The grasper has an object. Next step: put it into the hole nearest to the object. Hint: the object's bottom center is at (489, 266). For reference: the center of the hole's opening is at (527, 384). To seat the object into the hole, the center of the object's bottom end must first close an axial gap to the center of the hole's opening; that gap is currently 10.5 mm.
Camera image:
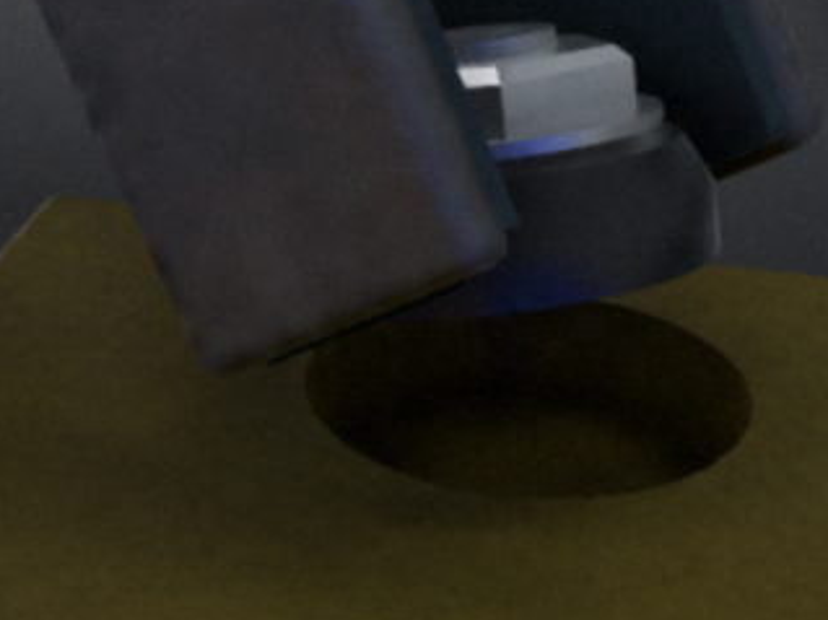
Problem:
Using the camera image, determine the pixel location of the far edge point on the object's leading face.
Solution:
(502, 225)
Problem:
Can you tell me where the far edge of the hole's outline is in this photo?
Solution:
(531, 291)
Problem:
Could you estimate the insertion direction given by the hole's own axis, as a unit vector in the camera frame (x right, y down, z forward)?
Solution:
[-0.03, 0.90, 0.42]
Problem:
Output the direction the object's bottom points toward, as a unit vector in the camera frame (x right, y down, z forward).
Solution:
[0.11, 0.97, 0.20]
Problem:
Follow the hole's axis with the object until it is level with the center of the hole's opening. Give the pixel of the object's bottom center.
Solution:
(481, 409)
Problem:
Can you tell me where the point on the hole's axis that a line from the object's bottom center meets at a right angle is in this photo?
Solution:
(537, 244)
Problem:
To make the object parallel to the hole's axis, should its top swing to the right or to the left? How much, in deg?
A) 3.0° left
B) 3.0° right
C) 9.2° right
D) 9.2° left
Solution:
C
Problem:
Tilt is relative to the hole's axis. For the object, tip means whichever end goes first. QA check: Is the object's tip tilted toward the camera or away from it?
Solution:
The tip is tilted 12.9° toward the camera.
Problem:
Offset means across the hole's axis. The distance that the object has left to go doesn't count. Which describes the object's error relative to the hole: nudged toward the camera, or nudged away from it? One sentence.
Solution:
It's nudged toward the camera.
